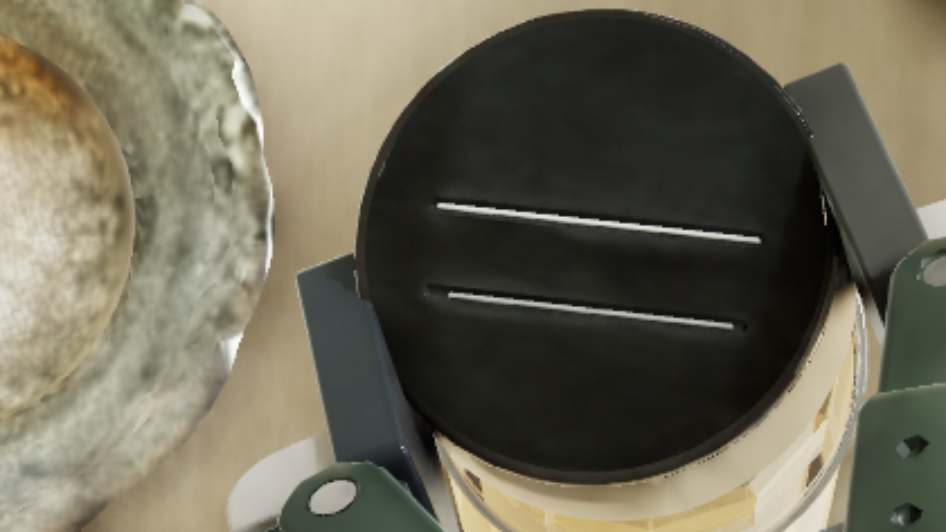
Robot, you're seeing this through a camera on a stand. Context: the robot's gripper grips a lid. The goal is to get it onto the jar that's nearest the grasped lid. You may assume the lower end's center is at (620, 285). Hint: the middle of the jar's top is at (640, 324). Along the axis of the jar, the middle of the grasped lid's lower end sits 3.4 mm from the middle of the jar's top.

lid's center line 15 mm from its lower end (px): (600, 252)
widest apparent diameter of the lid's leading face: 476 px
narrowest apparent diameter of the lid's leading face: 457 px
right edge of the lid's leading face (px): (858, 277)
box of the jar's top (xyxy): [434, 125, 843, 525]
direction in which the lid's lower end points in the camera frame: [0.14, 0.26, 0.96]
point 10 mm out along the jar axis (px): (640, 301)
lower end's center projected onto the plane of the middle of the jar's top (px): (620, 293)
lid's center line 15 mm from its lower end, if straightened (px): (618, 250)
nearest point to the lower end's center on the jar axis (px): (640, 316)

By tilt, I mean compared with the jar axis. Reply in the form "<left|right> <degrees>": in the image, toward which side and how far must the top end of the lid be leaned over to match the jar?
right 7

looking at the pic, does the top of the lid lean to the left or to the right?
left

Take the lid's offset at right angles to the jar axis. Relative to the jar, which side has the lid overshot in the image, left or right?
Left

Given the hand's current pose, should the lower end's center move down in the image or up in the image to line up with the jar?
down

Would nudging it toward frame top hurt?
Yes
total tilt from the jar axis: 7°
